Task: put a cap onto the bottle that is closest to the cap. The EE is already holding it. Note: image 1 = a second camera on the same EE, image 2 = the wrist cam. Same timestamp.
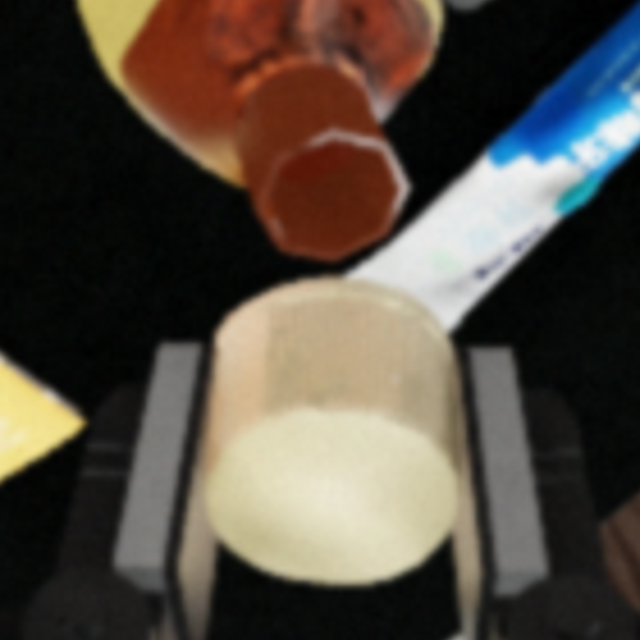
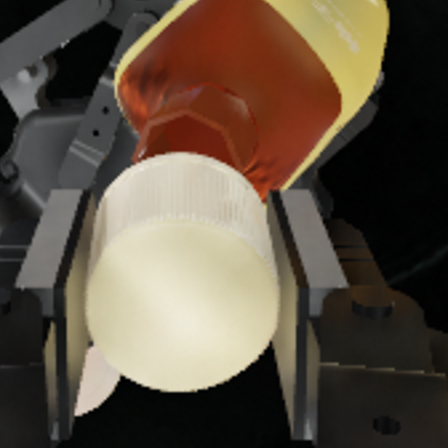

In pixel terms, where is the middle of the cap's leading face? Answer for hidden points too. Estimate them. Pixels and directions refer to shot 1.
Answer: (333, 365)

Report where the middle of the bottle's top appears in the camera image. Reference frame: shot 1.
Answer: (332, 198)

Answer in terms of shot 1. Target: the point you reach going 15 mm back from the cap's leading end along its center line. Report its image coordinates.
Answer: (331, 444)

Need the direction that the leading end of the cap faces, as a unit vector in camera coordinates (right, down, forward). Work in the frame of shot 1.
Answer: [-0.05, -0.44, 0.90]

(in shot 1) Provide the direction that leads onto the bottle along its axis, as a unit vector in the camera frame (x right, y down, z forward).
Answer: [-0.29, -0.47, 0.84]

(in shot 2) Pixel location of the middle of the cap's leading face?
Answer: (182, 232)

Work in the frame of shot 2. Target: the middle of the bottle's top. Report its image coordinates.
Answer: (186, 163)

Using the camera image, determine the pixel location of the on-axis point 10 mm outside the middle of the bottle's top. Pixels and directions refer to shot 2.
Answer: (174, 179)

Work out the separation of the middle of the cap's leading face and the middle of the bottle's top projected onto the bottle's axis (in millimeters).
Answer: 37

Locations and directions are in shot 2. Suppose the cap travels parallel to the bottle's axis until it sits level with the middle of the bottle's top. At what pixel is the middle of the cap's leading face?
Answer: (224, 163)

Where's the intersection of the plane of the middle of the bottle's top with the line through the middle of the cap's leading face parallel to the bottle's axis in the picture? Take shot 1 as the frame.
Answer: (279, 207)

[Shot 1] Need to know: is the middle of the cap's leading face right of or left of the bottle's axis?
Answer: left

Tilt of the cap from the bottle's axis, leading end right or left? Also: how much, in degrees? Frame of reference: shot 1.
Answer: 13° right

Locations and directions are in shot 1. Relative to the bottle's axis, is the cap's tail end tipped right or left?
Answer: left

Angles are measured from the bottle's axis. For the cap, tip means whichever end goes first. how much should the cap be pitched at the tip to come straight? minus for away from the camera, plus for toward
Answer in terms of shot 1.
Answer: +6°
